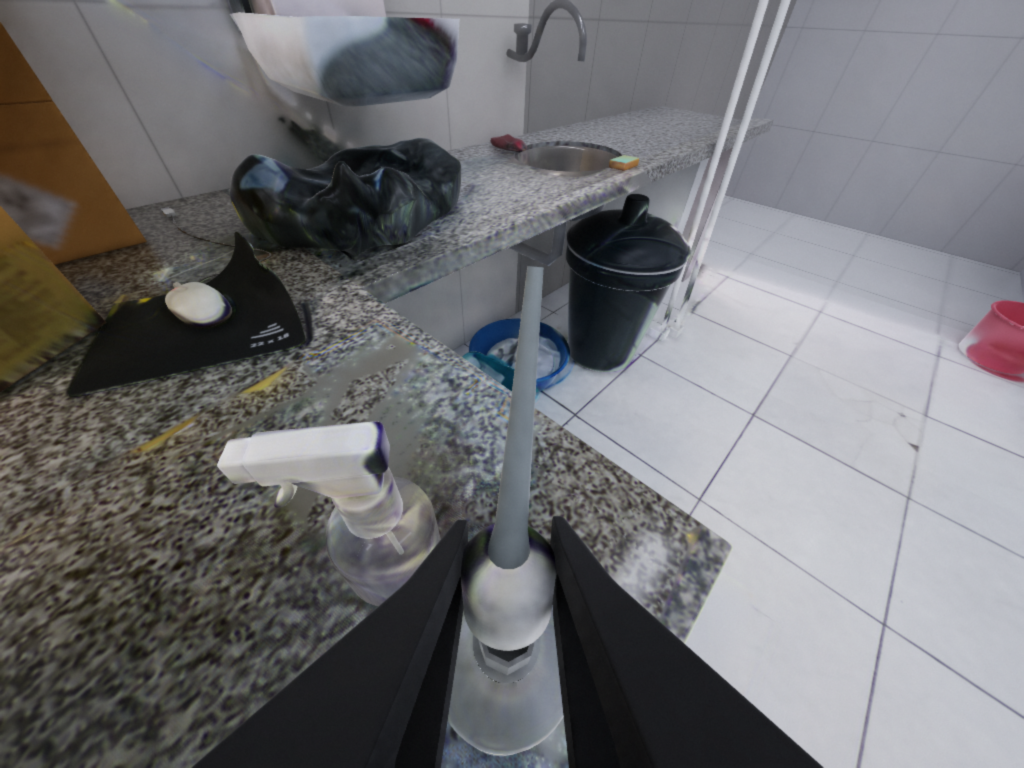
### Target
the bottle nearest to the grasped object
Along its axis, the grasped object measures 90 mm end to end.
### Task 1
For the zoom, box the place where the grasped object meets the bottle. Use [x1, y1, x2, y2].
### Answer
[380, 430, 680, 730]
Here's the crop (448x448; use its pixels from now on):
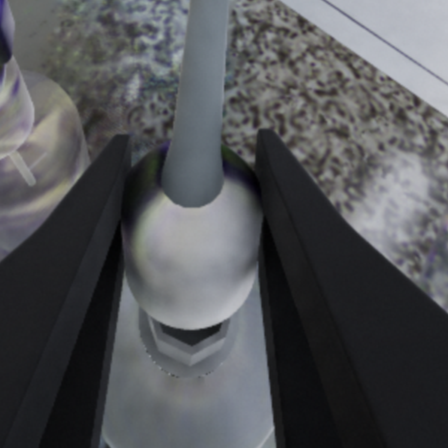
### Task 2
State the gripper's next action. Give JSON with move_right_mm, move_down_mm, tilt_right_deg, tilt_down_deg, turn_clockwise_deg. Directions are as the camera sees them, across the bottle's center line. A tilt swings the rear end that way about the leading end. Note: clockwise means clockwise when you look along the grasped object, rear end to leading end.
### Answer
{"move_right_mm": 0.7, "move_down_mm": 1.7, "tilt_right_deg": 1, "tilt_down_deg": 14, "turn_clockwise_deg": 0}
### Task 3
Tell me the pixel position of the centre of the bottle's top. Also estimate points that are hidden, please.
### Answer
(190, 297)
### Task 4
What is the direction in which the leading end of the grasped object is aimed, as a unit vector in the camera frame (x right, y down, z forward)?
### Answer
[-0.02, 0.86, 0.51]
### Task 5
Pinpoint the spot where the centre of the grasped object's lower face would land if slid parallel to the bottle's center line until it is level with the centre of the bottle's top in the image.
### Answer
(187, 288)
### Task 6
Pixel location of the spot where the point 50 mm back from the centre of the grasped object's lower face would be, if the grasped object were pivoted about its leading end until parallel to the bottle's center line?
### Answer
(201, 139)
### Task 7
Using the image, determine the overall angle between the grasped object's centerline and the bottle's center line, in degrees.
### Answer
14°
